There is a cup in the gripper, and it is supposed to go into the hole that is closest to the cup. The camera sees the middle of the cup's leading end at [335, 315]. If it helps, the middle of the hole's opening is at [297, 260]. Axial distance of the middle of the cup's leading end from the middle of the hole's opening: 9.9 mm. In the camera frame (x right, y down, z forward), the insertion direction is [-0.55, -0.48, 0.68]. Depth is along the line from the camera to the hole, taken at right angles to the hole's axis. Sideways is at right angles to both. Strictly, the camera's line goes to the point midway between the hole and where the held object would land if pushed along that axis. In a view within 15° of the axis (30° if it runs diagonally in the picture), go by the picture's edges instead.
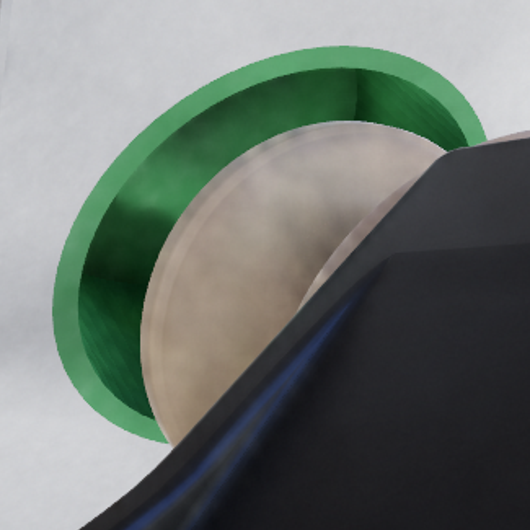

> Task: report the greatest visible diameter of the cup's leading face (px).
402 px
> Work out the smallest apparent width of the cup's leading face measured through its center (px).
340 px
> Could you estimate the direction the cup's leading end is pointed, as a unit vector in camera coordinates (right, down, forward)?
[-0.56, -0.12, 0.82]
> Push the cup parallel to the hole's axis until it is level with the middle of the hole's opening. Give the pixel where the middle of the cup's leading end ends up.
[294, 263]
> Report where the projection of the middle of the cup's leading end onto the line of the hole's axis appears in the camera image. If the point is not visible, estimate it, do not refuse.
[338, 312]
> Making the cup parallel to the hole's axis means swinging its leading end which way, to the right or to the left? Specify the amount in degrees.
right, 11.9°
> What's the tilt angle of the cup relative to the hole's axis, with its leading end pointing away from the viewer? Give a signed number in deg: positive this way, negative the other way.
18.7
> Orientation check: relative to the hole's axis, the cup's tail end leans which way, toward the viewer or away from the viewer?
toward
